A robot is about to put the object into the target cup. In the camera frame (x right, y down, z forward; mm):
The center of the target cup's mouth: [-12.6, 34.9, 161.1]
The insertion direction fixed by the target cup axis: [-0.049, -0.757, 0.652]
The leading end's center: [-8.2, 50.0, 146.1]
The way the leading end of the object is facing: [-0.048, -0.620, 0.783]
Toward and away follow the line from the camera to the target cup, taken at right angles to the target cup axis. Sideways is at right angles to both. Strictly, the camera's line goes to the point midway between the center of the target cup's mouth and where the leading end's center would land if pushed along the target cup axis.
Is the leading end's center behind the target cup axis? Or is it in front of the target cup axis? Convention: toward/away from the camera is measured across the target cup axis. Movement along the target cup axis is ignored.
In front
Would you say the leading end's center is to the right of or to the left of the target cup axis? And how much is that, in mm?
Right, 3.2 mm
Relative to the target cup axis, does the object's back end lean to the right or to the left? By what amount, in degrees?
Left, 1 degree
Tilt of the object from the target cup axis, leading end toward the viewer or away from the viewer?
Away
